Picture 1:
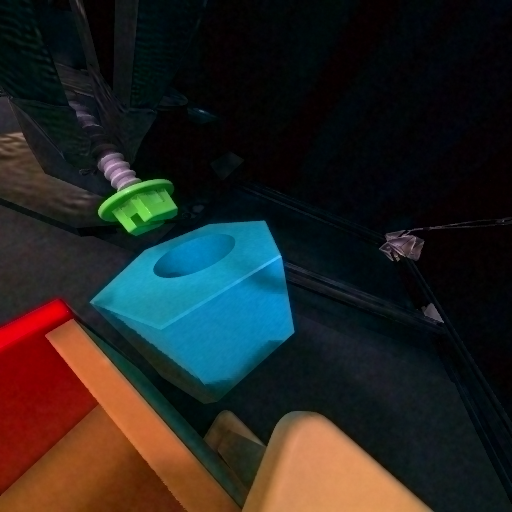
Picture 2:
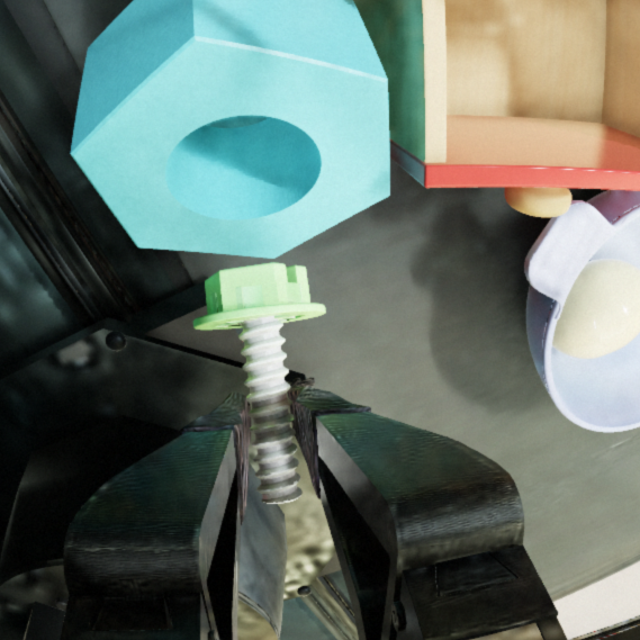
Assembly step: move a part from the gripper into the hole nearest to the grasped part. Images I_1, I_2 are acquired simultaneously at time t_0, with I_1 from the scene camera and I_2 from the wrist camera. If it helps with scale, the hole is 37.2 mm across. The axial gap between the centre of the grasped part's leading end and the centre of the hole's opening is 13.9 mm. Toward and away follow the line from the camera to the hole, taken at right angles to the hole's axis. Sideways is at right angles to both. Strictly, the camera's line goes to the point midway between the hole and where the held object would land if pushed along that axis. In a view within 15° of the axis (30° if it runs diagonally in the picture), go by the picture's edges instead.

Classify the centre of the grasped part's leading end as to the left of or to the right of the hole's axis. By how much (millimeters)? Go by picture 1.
9.9 mm left
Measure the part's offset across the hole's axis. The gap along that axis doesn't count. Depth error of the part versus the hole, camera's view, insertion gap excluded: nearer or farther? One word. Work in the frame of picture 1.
farther
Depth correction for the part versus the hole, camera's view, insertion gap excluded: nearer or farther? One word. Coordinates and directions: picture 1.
nearer
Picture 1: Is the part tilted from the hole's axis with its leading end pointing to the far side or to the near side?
near side
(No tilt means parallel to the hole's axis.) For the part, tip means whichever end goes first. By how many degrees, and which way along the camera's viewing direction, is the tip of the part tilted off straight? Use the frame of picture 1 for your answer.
20° toward the camera
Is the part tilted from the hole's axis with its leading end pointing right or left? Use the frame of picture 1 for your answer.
right
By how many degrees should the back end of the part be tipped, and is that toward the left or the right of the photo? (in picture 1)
9°, toward the right.
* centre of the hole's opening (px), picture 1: [196, 251]
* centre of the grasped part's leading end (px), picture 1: [156, 222]
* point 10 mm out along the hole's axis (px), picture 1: [186, 231]
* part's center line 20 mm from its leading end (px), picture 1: [128, 185]
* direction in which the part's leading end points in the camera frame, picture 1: [0.51, 0.83, 0.24]
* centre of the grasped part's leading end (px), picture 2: [254, 272]
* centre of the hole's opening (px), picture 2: [243, 172]
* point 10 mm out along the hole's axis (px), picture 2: [247, 204]
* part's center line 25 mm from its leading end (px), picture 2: [265, 368]
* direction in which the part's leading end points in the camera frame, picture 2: [-0.12, -0.99, 0.00]
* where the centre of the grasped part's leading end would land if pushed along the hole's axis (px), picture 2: [249, 230]
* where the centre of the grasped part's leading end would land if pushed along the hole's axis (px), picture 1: [169, 247]
